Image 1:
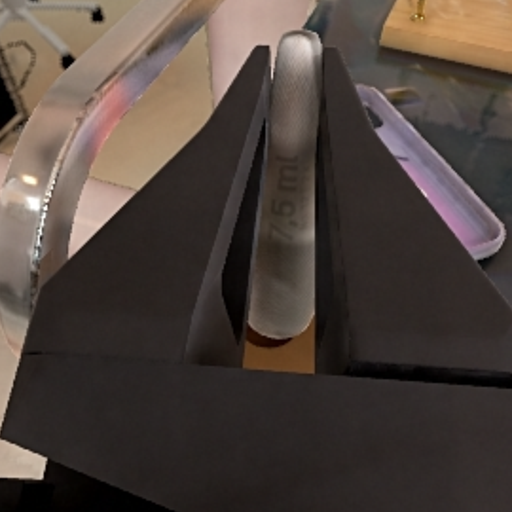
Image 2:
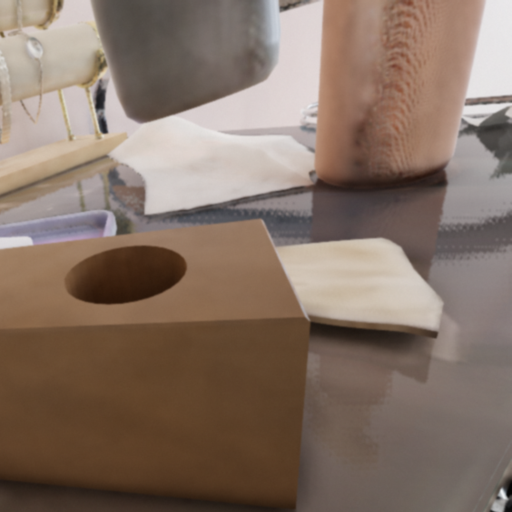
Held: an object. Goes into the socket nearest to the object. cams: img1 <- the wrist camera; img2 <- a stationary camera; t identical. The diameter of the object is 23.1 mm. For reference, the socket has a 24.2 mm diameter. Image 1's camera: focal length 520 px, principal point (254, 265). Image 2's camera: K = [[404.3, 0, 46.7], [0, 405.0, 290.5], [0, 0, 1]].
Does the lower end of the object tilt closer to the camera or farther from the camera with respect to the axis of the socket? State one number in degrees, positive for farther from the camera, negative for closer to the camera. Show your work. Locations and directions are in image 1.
Lower end at (278, 315)
50 mm back along its center line: (287, 187)
If it were straight, that would be at (284, 206)
The difference has a component of 20.6 px farther from the camera
At about 2.85 px/mm, that's 20.6 / 2.85 = 7.2 mm
Its top leans asin(7.2 / 50) = 8° that way, so its lower end points closer to the camera
Final answer: -8
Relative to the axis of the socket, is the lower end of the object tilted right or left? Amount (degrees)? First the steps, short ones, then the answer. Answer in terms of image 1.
Lower end at (278, 315)
50 mm back along its center line: (287, 187)
If it were straight, that would be at (284, 206)
The difference has a component of 2.1 px right
At about 4.01 px/mm, that's 2.1 / 4.01 = 0.5 mm
Its top leans asin(0.5 / 50) = 1° that way, so its lower end points left
Final answer: 1 deg left
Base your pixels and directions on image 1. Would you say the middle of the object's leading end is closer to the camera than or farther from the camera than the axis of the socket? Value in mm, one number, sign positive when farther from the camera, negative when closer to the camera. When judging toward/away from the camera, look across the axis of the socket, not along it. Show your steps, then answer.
Image 1: lower end at (278, 315), socket at (268, 320)
Image 2: lower end at (199, 102), socket at (123, 271)
Let g be the gap along the axis, d the offset away from image 1's camera, and s the offset to the right in image 1
s ≈ 3.5 mm
In image 1 it looks 1.6 mm out along the axis: 0.52 g + 0.85 d - 0.01 s = 1.6
In image 2 it looks 22.9 mm out along the axis: 0.89 g + 0.24 d + 0.38 s = 22.9
Solving: g = 28.4 mm, d = -15.5 mm
Final answer: -15.5
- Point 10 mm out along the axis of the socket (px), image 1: (268, 305)
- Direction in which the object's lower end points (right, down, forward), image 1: [-0.01, 0.72, 0.70]
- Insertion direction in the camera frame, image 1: [0.01, 0.61, 0.79]
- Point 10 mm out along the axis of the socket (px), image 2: (115, 224)
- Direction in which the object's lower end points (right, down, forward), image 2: [0.33, 0.87, 0.35]
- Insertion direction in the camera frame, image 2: [0.23, 0.86, 0.46]
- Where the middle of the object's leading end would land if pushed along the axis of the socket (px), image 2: (208, 270)
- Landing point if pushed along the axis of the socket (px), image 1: (276, 357)
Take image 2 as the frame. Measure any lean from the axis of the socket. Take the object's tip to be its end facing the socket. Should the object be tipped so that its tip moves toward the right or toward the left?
Its tip should move toward the left.
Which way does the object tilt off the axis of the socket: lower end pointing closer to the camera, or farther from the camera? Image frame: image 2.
Closer
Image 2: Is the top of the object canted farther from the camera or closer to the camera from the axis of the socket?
Farther
